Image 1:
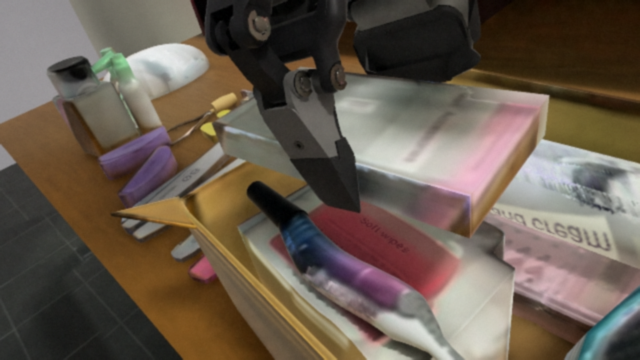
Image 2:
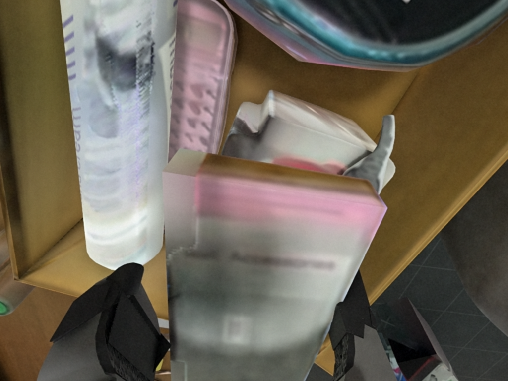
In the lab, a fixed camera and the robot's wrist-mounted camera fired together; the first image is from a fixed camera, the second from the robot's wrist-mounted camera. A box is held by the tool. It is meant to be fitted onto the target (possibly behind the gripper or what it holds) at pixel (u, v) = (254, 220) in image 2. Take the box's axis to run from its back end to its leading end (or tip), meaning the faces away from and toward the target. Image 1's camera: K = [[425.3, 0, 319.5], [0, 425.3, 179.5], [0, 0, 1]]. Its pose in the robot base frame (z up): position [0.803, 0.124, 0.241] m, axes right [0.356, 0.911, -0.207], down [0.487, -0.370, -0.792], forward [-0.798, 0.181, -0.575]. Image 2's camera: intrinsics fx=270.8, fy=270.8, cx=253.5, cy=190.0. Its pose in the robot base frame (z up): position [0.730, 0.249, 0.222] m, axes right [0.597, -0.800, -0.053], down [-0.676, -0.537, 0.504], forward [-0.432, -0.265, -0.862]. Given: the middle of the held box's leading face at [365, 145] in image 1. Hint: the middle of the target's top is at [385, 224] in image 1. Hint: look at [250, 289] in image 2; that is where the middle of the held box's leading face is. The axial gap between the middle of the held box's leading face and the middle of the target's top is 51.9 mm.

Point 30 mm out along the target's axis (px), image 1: [379, 181]
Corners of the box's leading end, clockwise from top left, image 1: [224, 153], [307, 94], [545, 134], [473, 239]
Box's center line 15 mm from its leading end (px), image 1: [361, 118]
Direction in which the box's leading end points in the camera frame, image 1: [0.21, 0.79, 0.58]
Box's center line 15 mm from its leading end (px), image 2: [248, 316]
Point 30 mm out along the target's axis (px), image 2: [252, 252]
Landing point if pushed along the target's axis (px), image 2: [255, 225]
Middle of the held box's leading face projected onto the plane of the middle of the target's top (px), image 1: [379, 223]
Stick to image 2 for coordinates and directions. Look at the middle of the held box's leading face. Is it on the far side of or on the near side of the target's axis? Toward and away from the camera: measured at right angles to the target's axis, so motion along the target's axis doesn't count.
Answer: Far side
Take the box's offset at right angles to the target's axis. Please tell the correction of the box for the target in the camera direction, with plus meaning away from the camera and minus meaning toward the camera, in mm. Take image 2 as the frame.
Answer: -3.9 mm
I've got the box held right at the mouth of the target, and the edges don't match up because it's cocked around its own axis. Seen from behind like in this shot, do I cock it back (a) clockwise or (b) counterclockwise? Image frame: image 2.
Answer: a
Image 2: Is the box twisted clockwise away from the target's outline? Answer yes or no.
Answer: No
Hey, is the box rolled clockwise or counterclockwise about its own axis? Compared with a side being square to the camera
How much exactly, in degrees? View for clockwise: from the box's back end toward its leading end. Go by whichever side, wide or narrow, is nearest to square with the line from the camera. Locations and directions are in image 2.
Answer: Clockwise, 5 deg
